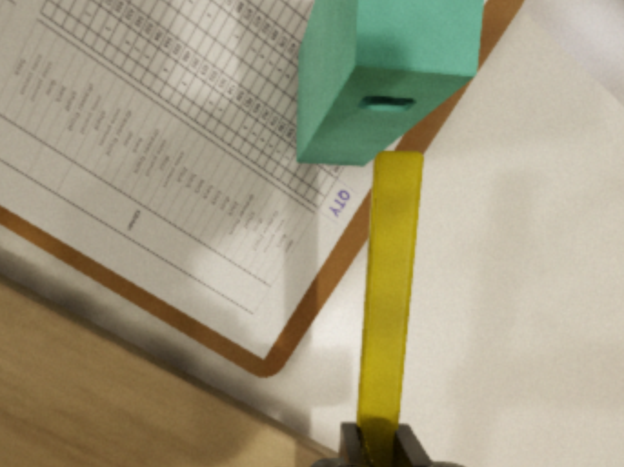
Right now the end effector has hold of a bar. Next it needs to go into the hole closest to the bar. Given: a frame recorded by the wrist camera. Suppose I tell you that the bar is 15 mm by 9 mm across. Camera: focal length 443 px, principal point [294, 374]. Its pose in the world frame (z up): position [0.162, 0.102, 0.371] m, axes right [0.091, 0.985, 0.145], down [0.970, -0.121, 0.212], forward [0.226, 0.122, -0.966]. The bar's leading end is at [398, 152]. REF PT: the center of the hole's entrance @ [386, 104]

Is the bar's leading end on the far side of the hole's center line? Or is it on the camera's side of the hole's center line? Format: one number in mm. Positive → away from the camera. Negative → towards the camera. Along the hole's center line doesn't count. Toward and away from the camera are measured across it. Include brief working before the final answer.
Leading end at [398, 152], hole at [386, 104]
Gap along the axis ≈ 13.4 mm
Pushed straight in, it lands at [401, 105]
Its miss has a component of 2.2 px away from the camera
Scale that way ≈ 1.24 px/mm
Offset = 2.2 / 1.24 = 1.8 mm
So: 1.8
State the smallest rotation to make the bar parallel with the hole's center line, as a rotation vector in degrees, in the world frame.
[0, -3, 0]
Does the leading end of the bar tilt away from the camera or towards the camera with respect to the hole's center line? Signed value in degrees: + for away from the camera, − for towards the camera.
-3
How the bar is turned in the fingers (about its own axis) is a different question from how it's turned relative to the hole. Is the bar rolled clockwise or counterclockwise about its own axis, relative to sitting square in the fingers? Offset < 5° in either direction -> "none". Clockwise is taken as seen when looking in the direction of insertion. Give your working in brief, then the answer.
Across its leading end, its midline runs from [375, 152] to [422, 152]
Square in the fingers, that would run from [375, 151] to [422, 153]
So it's rolled about 1° counterclockwise
So: none
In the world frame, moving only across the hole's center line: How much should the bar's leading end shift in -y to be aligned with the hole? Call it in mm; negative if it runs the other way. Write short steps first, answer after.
Move right ≈ -4.7 mm, along [0.11, 0.94, 0.33]
Move away from the camera ≈ -1.8 mm, along [0.04, 0.33, -0.94]
y: -4.7 × 0.94 + -1.8 × 0.33 = -5.0 mm
So: 5.0
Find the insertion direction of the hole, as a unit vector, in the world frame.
[-0.99, 0.11, 0.00]
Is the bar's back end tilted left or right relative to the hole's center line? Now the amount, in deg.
1° left
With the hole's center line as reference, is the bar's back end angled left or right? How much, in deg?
1° left
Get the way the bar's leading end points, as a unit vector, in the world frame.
[-0.99, 0.11, 0.06]
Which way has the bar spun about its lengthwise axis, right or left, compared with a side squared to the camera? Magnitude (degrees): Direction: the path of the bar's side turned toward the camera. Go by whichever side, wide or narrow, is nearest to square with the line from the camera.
10° right
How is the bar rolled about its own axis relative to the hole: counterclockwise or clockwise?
Counterclockwise
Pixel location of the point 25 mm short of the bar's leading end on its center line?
[392, 235]
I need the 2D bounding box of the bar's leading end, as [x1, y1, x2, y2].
[374, 149, 423, 155]
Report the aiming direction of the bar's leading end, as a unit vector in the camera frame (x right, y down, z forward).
[0.02, -0.96, -0.27]
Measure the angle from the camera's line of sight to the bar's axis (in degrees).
79
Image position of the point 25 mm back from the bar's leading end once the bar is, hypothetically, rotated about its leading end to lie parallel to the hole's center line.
[393, 235]
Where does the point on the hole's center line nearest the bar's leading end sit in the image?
[383, 151]
